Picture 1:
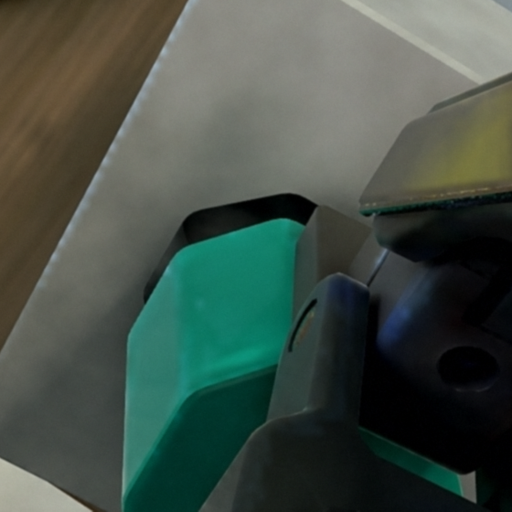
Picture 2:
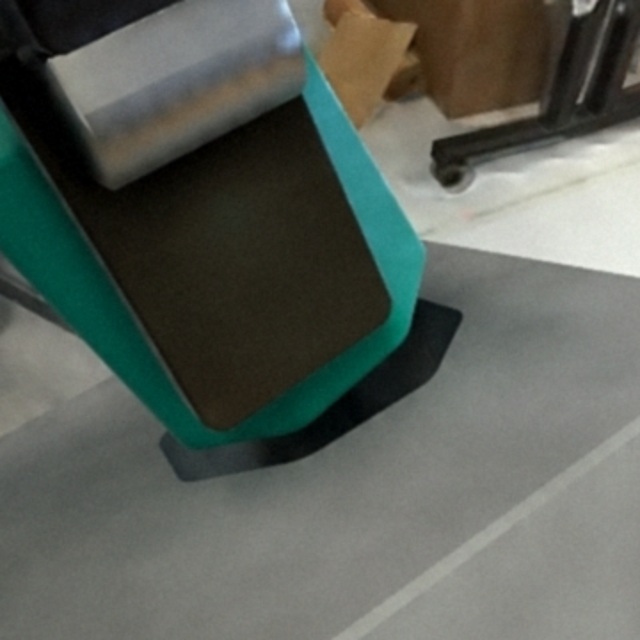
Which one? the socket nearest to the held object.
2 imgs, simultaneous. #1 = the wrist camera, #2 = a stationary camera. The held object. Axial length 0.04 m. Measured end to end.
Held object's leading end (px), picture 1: [264, 343]
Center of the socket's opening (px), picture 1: [277, 317]
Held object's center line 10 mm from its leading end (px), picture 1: [272, 378]
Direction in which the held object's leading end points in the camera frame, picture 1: [-0.22, -0.34, 0.92]
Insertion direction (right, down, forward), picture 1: [0.08, -0.42, 0.90]
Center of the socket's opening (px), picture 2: [309, 377]
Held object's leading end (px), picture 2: [288, 325]
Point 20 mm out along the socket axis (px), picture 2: [240, 239]
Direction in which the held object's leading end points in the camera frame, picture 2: [0.44, 0.72, 0.54]
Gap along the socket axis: 7.4 mm
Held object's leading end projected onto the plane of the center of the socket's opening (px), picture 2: [313, 375]
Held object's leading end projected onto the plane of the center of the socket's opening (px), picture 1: [273, 316]
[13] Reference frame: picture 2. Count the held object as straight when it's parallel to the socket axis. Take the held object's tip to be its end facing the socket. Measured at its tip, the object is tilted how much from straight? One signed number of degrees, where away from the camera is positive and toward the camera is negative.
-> +15°
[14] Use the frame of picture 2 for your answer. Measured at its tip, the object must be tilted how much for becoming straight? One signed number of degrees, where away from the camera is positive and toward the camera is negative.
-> -15°
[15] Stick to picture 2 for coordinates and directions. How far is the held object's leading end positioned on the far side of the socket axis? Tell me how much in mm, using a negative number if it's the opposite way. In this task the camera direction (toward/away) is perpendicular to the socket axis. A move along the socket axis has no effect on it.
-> 0.3
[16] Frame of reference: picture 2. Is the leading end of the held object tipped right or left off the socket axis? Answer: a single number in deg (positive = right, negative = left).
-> 9
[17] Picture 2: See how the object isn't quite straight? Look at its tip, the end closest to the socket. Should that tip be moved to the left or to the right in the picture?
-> Left
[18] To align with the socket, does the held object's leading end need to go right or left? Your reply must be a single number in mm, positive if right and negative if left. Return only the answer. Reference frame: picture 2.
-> -0.5
